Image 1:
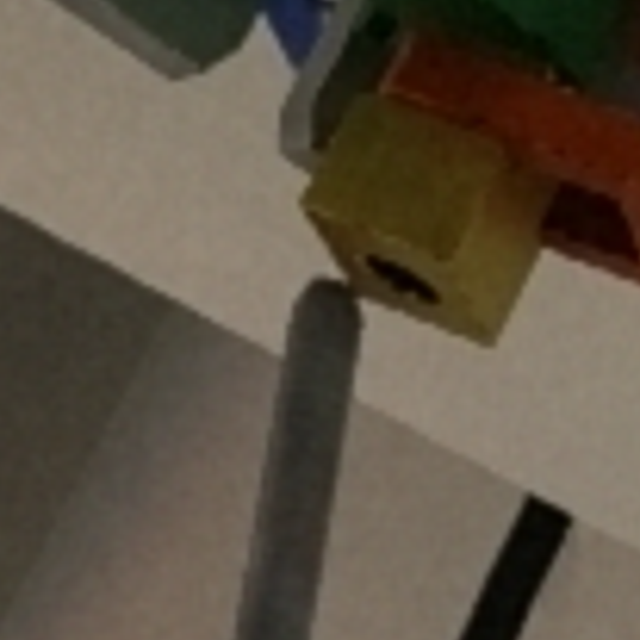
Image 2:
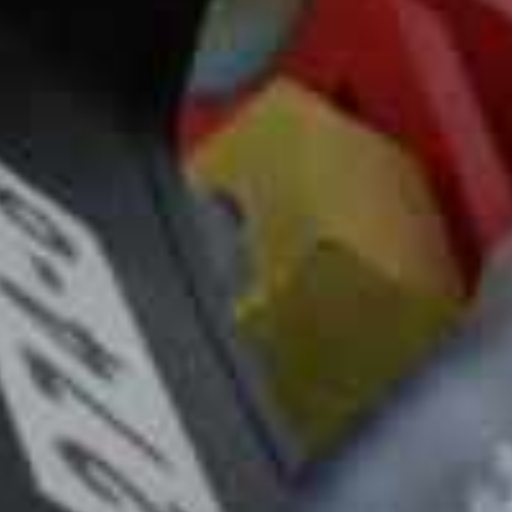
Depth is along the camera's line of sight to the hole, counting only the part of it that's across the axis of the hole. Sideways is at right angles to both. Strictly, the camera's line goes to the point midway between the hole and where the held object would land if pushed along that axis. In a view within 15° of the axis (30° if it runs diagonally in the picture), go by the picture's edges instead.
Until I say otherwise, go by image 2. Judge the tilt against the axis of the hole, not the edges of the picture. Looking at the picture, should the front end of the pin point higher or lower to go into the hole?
higher

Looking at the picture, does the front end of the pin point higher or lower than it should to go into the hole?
lower

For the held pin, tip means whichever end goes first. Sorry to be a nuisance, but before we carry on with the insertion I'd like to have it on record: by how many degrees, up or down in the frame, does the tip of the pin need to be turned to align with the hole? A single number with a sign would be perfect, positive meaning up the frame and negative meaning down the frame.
+10.3°

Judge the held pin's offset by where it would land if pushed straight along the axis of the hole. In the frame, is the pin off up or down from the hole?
down

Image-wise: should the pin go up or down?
Up

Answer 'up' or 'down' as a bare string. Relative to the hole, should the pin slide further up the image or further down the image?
up

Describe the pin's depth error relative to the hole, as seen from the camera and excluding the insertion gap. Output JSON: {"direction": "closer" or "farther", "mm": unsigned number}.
{"direction": "closer", "mm": 9.0}

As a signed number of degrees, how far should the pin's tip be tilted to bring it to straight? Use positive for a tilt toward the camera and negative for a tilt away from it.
-11.0°

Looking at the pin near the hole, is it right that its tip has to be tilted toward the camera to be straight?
No

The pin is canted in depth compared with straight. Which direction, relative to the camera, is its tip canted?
Toward the camera
